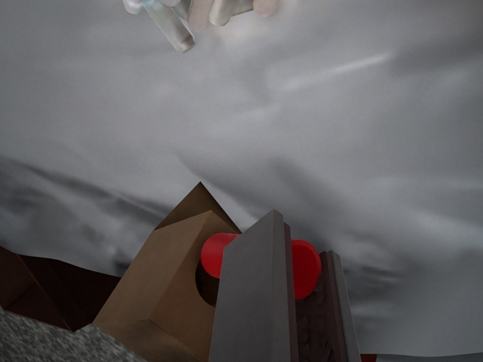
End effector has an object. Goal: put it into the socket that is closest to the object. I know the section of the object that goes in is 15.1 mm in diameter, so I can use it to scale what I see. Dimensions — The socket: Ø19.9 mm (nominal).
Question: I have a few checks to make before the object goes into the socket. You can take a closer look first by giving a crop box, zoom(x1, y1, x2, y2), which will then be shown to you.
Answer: zoom(100, 102, 360, 362)
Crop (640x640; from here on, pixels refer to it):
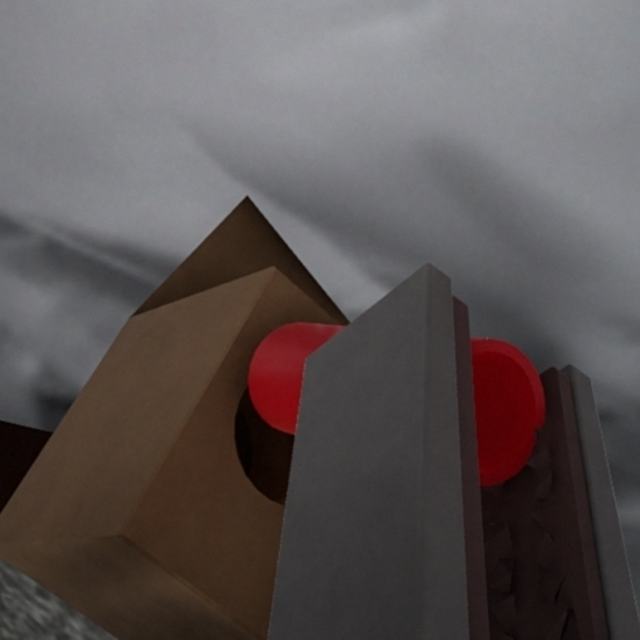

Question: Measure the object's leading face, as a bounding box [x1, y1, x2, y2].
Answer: [245, 321, 342, 432]

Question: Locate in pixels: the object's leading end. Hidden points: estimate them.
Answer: (294, 376)

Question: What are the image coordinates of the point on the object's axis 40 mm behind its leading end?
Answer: (465, 407)

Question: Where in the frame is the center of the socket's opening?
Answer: (295, 433)

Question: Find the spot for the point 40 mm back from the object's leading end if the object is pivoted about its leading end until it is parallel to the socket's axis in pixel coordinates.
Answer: (498, 330)

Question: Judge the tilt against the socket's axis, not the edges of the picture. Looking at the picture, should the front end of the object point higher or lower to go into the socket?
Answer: lower

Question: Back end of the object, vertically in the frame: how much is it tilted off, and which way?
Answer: 11°, down

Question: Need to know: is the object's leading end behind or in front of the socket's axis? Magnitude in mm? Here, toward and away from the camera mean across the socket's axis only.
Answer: In front, 1.6 mm

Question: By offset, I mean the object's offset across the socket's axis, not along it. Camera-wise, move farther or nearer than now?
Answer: Farther

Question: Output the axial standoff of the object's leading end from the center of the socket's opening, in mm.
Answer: 4.6 mm

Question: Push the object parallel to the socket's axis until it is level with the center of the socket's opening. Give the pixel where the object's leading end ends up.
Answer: (276, 381)

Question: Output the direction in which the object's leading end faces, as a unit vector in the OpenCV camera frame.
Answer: [-0.50, 0.05, 0.86]

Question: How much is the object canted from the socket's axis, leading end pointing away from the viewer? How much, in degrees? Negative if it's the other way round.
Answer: 9

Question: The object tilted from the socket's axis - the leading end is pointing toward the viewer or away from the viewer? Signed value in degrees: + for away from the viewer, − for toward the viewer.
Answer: 9
